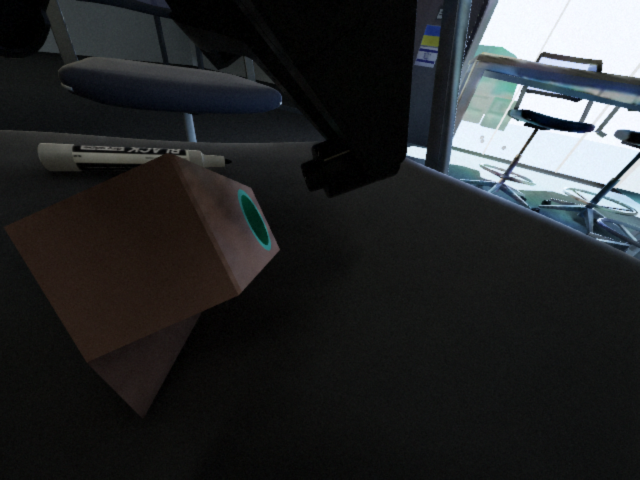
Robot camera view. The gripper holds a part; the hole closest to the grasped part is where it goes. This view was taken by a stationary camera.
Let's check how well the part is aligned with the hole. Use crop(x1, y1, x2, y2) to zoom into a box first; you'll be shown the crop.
crop(120, 70, 360, 310)
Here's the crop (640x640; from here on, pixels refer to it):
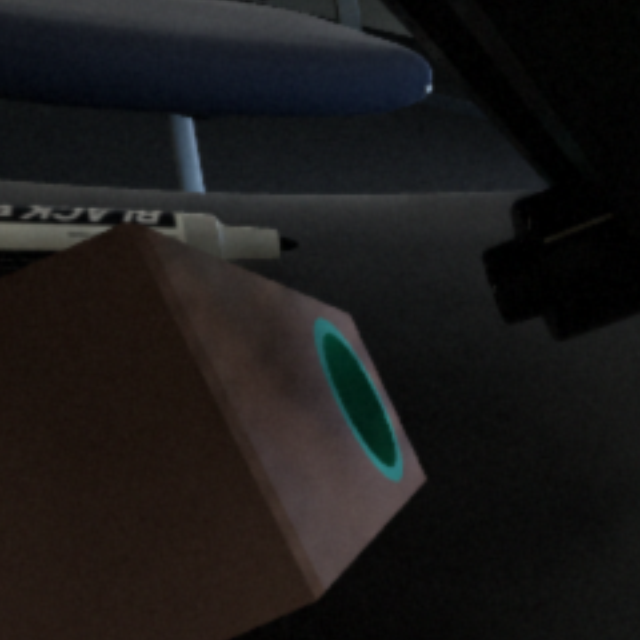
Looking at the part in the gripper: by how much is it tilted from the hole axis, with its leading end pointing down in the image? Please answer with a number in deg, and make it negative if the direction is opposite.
-4
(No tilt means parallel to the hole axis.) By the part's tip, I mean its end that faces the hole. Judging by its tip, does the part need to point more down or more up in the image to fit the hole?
down
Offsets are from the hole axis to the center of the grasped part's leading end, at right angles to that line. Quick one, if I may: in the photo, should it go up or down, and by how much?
Down, 6 mm
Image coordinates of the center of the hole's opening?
[362, 400]
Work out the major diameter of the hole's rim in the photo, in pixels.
150
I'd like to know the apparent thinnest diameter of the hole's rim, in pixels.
34
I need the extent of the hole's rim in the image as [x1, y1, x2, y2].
[323, 333, 396, 467]
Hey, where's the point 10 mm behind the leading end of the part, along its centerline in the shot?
[568, 263]
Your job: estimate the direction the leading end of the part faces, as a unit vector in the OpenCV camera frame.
[-0.94, 0.34, -0.02]
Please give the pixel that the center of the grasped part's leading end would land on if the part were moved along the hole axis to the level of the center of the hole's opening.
[340, 358]
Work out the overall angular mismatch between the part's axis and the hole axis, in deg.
4
